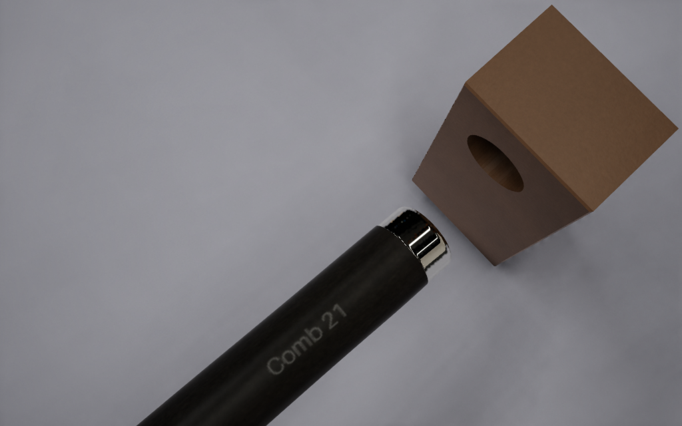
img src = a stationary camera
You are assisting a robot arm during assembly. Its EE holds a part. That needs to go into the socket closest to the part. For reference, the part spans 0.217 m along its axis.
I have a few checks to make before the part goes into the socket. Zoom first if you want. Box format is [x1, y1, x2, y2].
[190, 30, 580, 420]
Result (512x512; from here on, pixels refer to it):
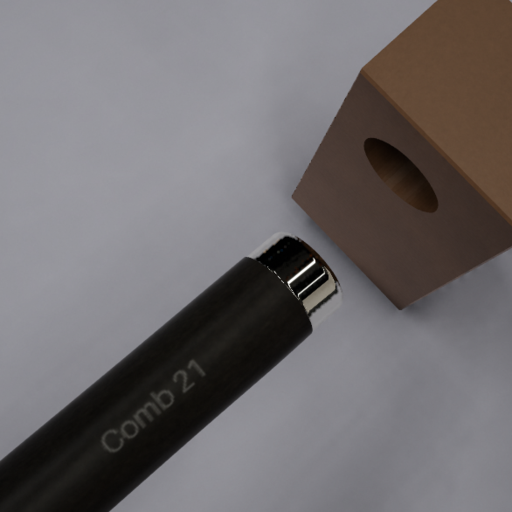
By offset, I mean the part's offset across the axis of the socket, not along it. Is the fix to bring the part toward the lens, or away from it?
Away from the lens, 3 mm.
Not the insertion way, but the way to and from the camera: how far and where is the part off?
3 mm too close to the camera
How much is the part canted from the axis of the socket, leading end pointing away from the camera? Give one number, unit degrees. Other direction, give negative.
7.0
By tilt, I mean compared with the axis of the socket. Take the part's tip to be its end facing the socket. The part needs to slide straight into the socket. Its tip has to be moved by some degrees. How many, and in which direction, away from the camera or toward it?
7.0 degrees, toward the camera.
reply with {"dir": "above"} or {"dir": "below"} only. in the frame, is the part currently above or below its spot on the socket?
{"dir": "below"}
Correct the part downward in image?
No
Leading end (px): [312, 265]
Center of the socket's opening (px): [400, 175]
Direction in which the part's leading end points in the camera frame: [0.75, -0.61, 0.28]
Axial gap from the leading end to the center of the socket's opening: 26 mm
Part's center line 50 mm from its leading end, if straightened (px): [115, 449]
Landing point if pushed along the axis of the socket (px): [408, 176]
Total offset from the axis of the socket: 3 mm
